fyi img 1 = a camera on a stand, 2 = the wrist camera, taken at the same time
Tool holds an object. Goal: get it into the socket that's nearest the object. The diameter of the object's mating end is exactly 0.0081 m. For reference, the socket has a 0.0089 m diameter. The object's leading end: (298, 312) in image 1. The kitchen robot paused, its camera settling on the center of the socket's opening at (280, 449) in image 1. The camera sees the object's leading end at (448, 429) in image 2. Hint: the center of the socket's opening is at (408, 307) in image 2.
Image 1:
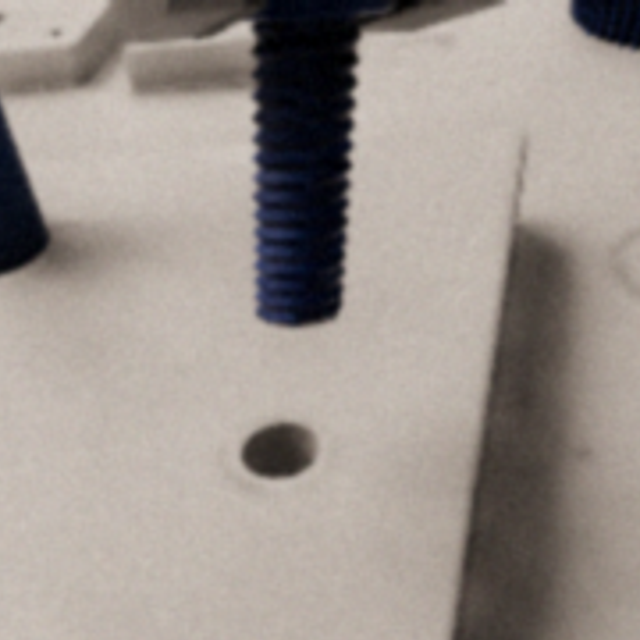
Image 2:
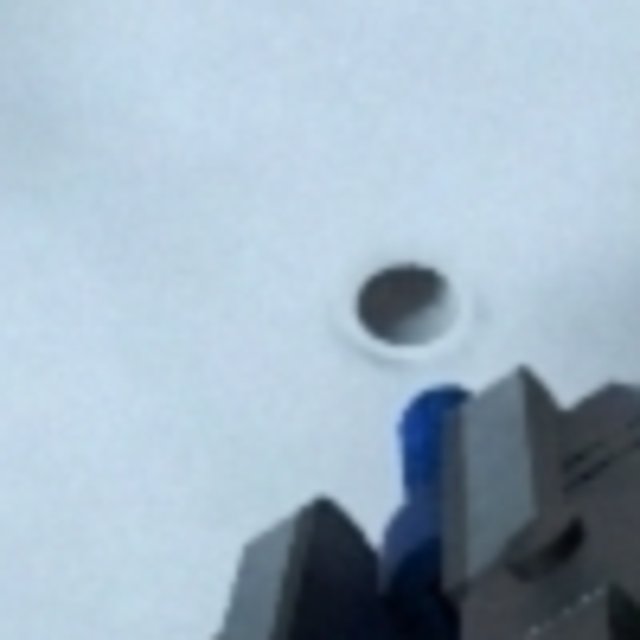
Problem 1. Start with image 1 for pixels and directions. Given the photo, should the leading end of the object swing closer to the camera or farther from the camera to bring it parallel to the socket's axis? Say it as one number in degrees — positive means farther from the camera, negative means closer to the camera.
13

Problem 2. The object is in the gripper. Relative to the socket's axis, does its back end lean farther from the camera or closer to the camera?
farther

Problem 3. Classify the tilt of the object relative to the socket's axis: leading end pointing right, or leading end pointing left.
left

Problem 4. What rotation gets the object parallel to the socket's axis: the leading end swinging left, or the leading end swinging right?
right

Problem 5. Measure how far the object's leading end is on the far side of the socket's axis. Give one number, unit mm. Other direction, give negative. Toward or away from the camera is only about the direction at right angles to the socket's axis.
-0.9
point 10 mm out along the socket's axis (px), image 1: (270, 372)
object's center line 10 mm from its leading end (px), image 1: (301, 183)
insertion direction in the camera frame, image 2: [0.03, -0.64, 0.77]
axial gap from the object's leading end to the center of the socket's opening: 16.4 mm
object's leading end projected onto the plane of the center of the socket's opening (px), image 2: (447, 306)
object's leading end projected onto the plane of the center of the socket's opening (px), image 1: (309, 450)

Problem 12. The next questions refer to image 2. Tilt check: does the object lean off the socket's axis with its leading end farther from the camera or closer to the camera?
farther

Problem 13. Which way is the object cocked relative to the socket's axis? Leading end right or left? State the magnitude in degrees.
3 degrees left
